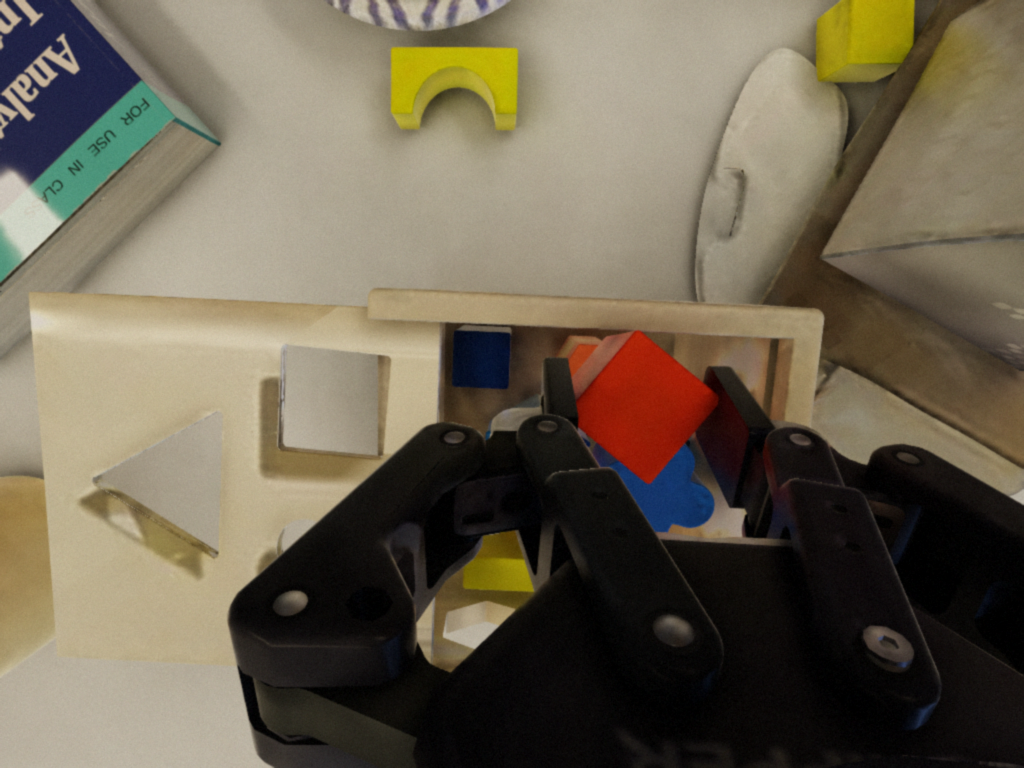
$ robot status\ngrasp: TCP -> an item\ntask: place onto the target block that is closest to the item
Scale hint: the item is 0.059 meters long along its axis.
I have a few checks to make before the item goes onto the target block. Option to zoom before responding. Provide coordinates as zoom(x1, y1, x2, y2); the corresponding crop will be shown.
zoom(530, 320, 690, 480)
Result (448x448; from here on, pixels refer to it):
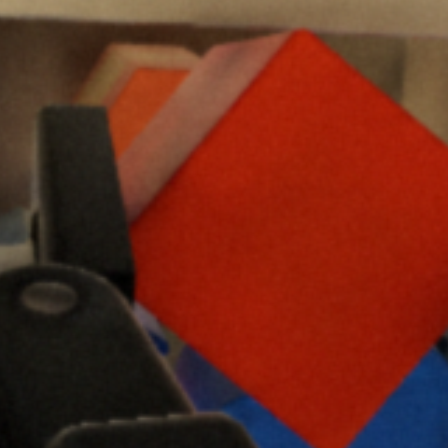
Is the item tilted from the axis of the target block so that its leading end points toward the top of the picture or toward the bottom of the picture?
Down
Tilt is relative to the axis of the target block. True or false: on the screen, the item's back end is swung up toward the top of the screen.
True
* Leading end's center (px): [229, 203]
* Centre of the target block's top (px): [177, 147]
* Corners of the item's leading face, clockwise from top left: [216, 39], [393, 186], [241, 366], [65, 220]
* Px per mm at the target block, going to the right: 6.4
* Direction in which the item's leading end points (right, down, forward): [0.01, -0.05, 1.00]
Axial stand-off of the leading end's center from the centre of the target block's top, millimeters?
Can't tell exactly from nearly end-on: probably 39 to 67 mm. A side view would settle it.
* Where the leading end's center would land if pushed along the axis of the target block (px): [176, 146]
